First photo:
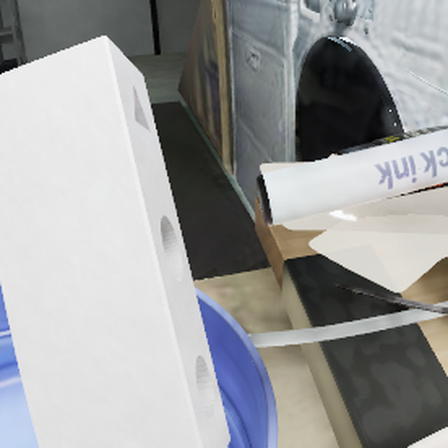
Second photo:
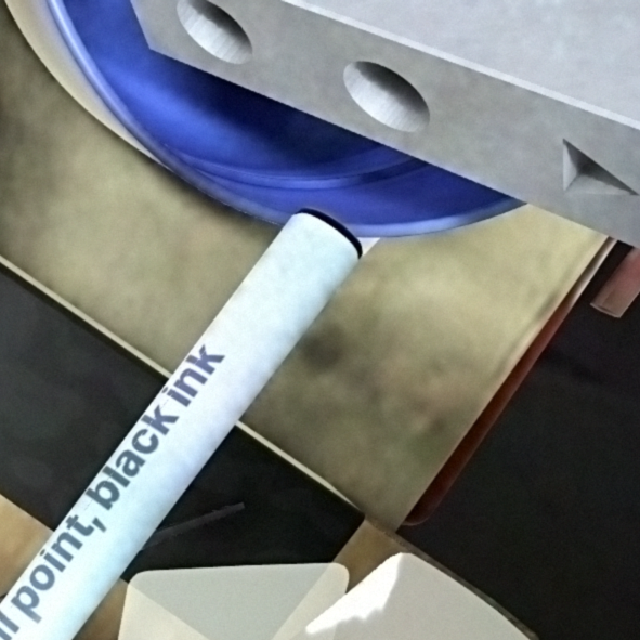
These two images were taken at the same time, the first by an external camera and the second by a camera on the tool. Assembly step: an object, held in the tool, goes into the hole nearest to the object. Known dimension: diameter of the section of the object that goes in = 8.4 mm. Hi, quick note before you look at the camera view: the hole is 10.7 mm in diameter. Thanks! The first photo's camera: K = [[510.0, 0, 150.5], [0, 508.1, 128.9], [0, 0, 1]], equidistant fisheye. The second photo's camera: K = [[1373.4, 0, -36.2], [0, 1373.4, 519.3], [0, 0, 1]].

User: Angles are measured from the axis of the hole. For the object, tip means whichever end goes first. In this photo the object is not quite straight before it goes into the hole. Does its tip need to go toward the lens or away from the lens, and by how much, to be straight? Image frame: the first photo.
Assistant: Away from the lens, 5.8°
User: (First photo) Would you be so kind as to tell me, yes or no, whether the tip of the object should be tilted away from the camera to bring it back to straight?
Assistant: Yes
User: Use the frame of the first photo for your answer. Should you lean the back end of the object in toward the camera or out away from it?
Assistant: toward
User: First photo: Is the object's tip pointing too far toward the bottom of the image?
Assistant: No
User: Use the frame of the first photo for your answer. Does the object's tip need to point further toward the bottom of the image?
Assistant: Yes
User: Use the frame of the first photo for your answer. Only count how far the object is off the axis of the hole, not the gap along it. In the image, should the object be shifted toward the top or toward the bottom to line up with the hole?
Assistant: Toward the bottom
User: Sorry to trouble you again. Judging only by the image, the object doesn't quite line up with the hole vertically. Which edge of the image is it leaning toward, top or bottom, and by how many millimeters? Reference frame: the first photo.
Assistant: Top, 3.6 mm
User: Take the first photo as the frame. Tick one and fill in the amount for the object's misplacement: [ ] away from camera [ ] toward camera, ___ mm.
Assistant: Away from camera, 1.7 mm
